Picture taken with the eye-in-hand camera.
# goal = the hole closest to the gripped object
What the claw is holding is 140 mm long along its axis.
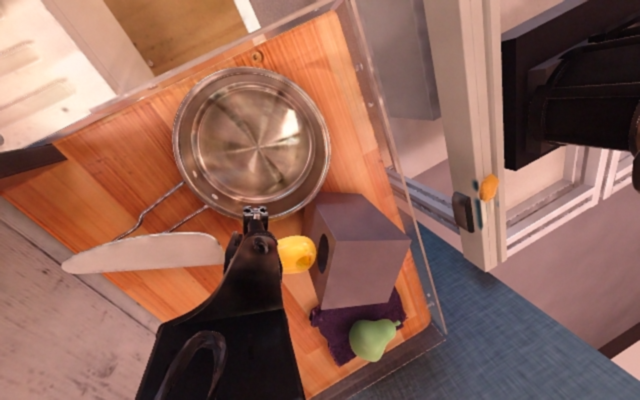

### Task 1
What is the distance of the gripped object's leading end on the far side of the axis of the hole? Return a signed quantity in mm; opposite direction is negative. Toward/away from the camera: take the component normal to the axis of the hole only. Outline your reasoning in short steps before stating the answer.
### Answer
Leading end at (315, 253), hole at (322, 253)
Gap along the axis ≈ 1.4 mm
Pushed straight in, it lands at (317, 253)
Its miss has a component of 5.2 px further from the camera
Scale that way ≈ 0.46 px/mm
Offset = 5.2 / 0.46 = 11.3 mm
Answer: 11.3
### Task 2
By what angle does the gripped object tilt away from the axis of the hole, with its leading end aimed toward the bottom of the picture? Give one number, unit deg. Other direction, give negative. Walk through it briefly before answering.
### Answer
Leading end at (315, 253)
50 mm back along its center line: (240, 254)
If it were straight, that would be at (240, 256)
The difference has a component of 1.4 px toward the top of the picture
At about 1.61 px/mm, that's 1.4 / 1.61 = 0.9 mm
Its tail end leans asin(0.9 / 50) = 1° that way, so its leading end points toward the bottom of the picture
Answer: 1
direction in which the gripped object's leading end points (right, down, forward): [0.96, 0.05, 0.28]
